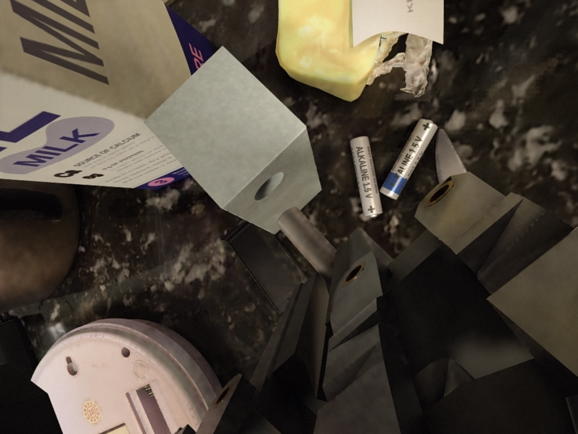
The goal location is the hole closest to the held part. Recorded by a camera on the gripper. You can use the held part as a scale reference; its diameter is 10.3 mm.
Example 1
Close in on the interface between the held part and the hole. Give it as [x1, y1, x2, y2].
[220, 150, 360, 290]
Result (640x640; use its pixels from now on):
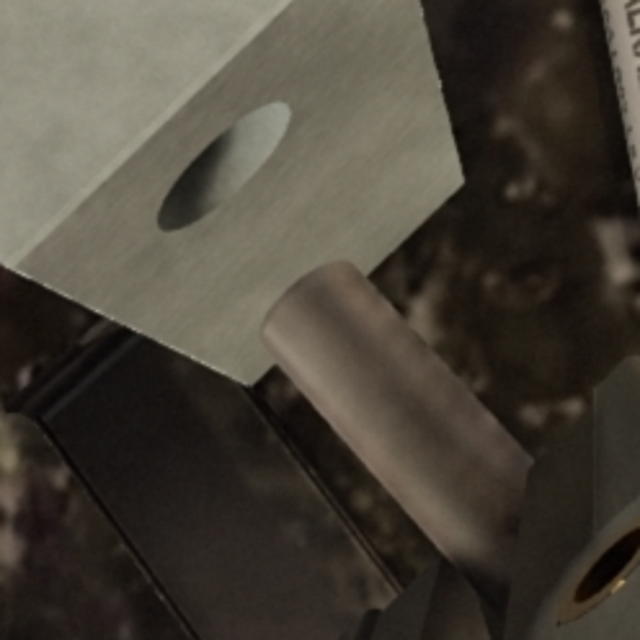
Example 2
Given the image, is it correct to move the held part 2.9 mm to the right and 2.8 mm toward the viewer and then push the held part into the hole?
No. Swing the held part's tail end 6° away from the viewer, pivoting on its leading end. Then make that move, and slide it straight in.
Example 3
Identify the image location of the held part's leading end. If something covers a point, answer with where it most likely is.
(300, 297)
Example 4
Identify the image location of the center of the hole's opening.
(224, 167)
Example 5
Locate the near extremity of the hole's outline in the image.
(206, 147)
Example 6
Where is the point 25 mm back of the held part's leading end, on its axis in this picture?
(501, 521)
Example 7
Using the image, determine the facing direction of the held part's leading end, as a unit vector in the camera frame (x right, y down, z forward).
[-0.64, -0.71, 0.30]
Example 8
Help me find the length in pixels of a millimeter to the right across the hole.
12.0
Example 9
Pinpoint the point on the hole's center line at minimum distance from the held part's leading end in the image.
(321, 268)
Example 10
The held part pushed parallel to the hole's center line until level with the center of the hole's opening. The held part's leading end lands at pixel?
(206, 198)
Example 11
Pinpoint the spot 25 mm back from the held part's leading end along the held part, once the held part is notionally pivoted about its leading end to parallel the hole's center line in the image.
(510, 516)
